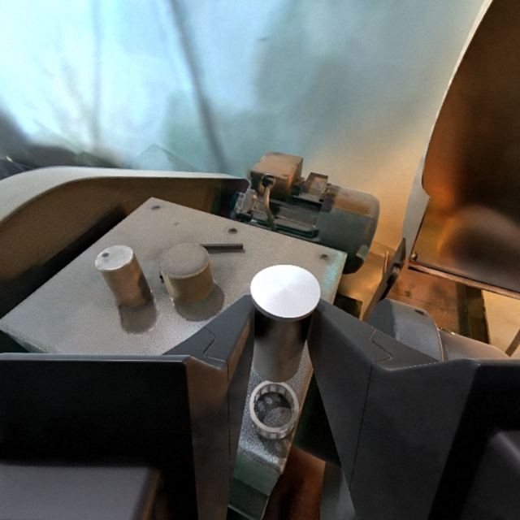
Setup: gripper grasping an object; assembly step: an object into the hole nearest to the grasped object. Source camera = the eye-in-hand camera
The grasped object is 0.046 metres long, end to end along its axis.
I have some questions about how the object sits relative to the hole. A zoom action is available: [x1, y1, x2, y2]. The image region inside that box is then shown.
[160, 250, 380, 470]
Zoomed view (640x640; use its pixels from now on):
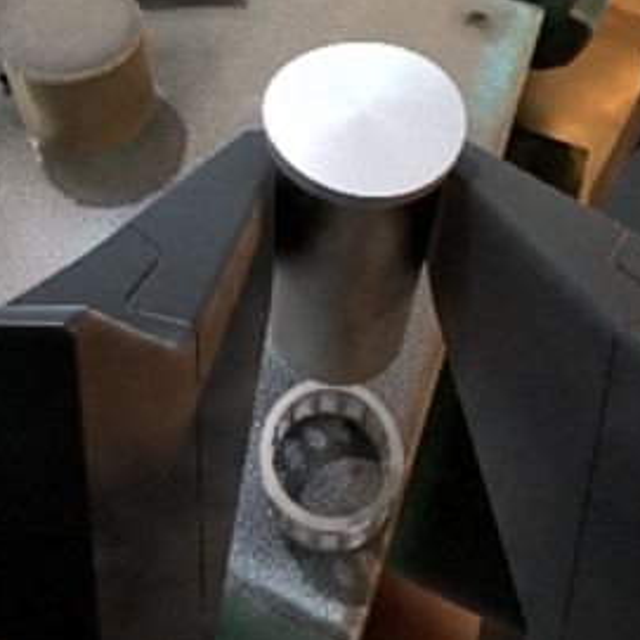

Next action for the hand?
Tilt the object's top 3.4° to the near side, pivoting on its leading end. Move the object 1.9 mm right and 6.9 mm to the near side. Then push it straight in.
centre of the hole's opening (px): (330, 449)
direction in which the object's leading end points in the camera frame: [-0.02, 0.73, 0.68]
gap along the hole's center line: 34.9 mm
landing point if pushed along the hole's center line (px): (325, 406)
